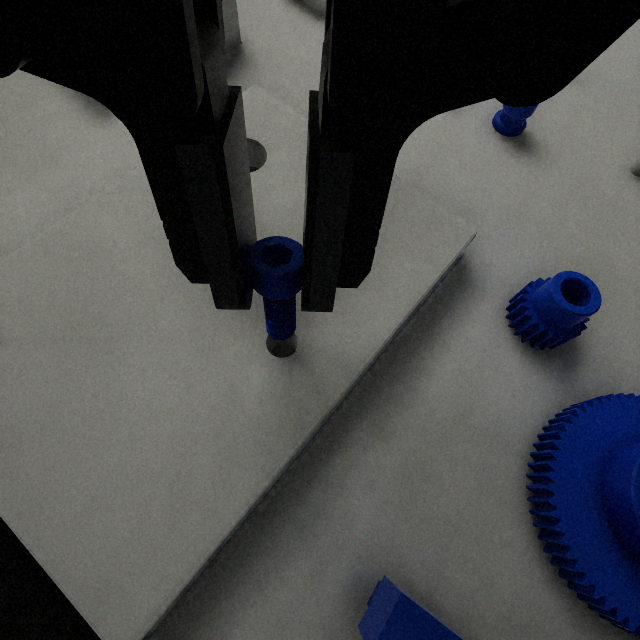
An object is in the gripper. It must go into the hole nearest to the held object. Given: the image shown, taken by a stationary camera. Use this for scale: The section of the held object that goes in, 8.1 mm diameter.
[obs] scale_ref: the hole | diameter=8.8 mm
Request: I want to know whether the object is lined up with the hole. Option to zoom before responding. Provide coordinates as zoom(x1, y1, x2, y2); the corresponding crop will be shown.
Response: zoom(210, 250, 350, 390)
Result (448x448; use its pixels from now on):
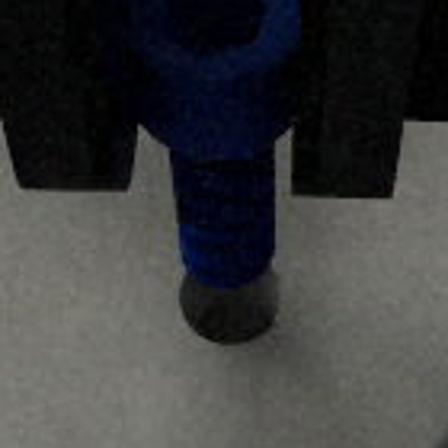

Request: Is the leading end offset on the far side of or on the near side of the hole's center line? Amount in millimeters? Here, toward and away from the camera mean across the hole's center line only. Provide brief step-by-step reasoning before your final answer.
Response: Leading end at [228, 251], hole at [231, 296]
Gap along the axis ≈ 5.8 mm
Pushed straight in, it lands at [230, 275]
Its miss has a component of 20.8 px to the far side
Scale that way ≈ 10.39 px/mm
Offset = 20.8 / 10.39 = 2.0 mm
=> far side, 2.0 mm

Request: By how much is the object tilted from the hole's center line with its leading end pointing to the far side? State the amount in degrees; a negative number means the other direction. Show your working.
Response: If it were straight, the object would be seen about 22° from end-on
It's seen about 35° from end-on
Its top leans 35 - 22 = 13° to the far side, so its leading end points to the near side
=> -13
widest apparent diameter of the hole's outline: 101 px
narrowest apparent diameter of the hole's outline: 94 px
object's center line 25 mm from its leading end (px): [215, 46]
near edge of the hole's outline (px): [235, 344]
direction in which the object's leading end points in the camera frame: [-0.05, 0.59, 0.81]
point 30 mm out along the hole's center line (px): [218, 143]
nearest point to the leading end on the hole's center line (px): [229, 272]
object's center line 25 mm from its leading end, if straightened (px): [216, 111]
